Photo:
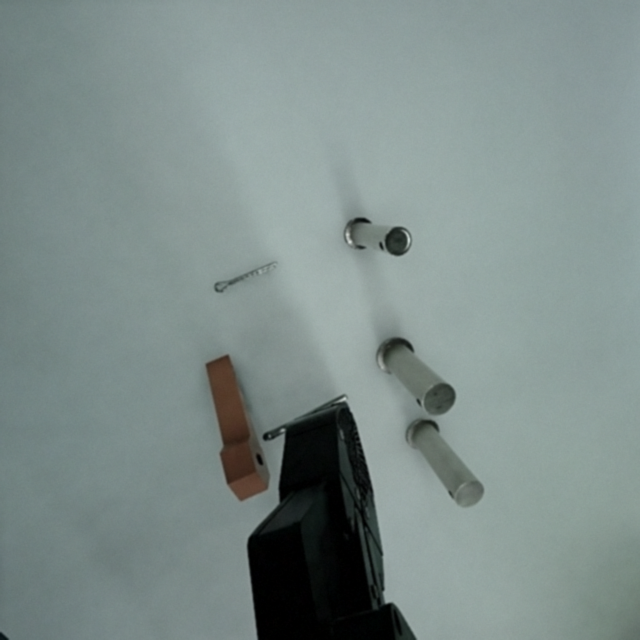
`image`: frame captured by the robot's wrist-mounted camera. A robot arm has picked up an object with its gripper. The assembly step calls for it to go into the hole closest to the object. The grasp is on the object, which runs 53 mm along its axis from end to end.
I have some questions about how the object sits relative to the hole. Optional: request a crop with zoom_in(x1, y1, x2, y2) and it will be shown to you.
zoom_in(230, 400, 330, 500)
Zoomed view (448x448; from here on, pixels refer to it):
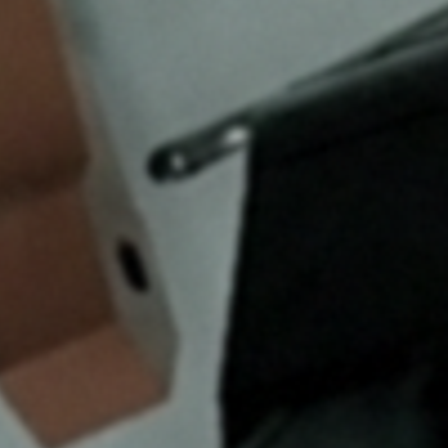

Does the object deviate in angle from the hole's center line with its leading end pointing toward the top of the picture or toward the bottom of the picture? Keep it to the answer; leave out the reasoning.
Down

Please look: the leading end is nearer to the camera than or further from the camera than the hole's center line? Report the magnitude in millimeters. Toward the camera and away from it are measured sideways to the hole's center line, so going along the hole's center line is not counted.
Unclear from this view: somewhere between 2.0 mm nearer and 9.0 mm further. I'd look again from closer, or from another side.
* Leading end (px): (149, 174)
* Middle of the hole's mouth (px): (132, 265)
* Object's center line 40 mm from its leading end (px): (431, 32)
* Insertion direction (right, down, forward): [-0.92, 0.39, -0.06]
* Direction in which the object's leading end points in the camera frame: [-0.90, 0.44, -0.07]
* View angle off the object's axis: 78°

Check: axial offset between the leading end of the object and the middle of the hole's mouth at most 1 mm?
No
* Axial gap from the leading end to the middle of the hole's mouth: 5.3 mm
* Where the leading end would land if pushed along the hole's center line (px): (110, 191)
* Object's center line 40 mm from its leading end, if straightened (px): (439, 48)
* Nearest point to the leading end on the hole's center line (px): (172, 247)
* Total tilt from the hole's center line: 3°
